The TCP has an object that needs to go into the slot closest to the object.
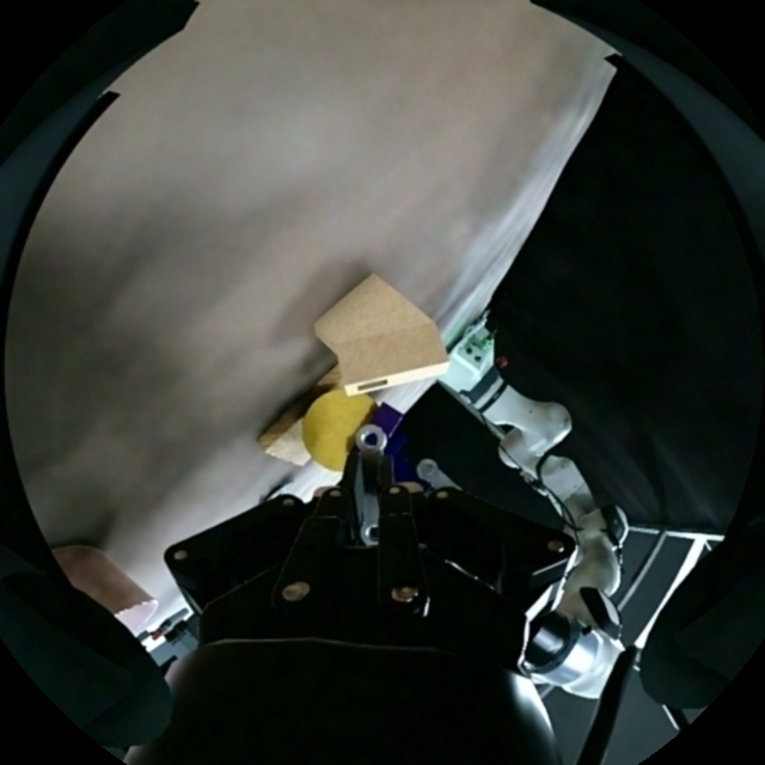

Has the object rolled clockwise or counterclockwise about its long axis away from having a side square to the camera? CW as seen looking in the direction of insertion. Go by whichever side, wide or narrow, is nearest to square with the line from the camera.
counterclockwise
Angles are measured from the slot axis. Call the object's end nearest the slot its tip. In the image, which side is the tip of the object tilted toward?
Right
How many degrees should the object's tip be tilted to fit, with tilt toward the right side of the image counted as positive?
-11°
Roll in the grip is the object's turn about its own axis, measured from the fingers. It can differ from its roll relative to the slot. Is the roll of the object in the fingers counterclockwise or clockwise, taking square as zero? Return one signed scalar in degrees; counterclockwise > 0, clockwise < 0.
10
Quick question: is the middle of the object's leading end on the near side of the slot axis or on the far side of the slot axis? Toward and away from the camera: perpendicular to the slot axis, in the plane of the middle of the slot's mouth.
far side
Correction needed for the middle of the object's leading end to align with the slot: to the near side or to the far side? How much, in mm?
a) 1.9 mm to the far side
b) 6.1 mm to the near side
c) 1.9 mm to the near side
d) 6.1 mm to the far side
b
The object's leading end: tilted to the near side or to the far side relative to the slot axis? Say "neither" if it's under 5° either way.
near side
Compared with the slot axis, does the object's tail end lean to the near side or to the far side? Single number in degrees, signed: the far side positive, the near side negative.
9
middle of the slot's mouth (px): (372, 385)
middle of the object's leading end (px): (370, 425)
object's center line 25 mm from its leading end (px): (372, 470)
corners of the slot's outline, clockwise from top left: (356, 386), (387, 379), (387, 384), (358, 391)
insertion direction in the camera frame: [-0.24, -0.88, 0.41]
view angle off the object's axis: 82°
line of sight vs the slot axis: 66°
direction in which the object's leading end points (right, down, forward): [-0.05, -0.96, 0.26]
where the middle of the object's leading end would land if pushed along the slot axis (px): (362, 392)
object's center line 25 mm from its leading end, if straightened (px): (381, 468)
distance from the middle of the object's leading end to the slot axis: 8.9 mm
